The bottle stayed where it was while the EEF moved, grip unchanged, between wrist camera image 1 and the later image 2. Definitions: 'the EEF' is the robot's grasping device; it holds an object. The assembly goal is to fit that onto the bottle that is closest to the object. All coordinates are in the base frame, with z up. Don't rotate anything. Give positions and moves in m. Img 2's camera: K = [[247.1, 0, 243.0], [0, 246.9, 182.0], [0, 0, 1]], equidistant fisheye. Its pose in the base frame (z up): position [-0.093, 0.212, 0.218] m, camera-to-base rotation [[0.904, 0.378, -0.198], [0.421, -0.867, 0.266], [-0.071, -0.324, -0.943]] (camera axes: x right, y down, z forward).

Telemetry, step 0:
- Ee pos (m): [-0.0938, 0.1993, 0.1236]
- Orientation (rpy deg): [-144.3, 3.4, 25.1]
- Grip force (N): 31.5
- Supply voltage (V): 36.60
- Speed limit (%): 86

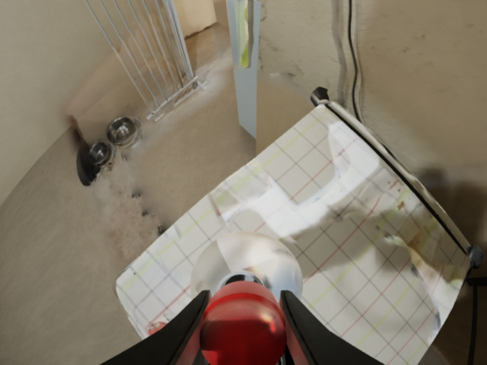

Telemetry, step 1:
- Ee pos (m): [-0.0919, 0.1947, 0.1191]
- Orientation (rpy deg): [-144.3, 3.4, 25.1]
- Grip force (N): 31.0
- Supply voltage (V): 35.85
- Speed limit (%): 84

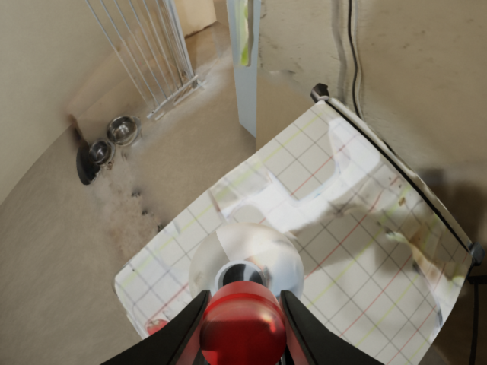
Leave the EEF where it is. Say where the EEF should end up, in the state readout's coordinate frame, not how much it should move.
[-0.0919, 0.1947, 0.1191]

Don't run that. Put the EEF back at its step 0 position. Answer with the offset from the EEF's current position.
[-0.0019, 0.0046, 0.0045]

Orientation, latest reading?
[-144.3, 3.4, 25.1]

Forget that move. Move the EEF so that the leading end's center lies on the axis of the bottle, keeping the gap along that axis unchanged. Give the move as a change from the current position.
[-0.0067, 0.0089, 0.0000]
